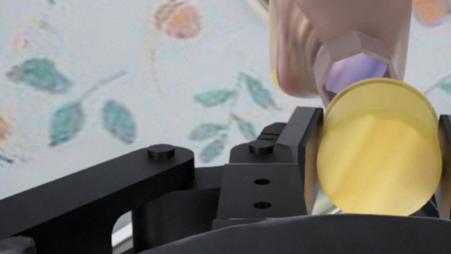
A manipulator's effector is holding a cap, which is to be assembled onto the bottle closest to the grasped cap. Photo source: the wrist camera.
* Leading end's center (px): [380, 134]
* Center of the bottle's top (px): [359, 88]
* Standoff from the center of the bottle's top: 32 mm
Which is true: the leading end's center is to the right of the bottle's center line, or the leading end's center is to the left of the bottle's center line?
Right
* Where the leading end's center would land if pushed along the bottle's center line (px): [364, 88]
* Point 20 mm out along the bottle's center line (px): [368, 115]
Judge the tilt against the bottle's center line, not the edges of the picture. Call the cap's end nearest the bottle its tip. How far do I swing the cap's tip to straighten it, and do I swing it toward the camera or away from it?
7.0°, toward the camera
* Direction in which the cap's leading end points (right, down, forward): [0.02, -0.38, 0.93]
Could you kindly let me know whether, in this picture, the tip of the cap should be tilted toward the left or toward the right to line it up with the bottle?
The tip should be tilted toward the left.
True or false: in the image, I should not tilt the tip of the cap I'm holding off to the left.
False
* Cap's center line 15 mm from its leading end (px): [379, 157]
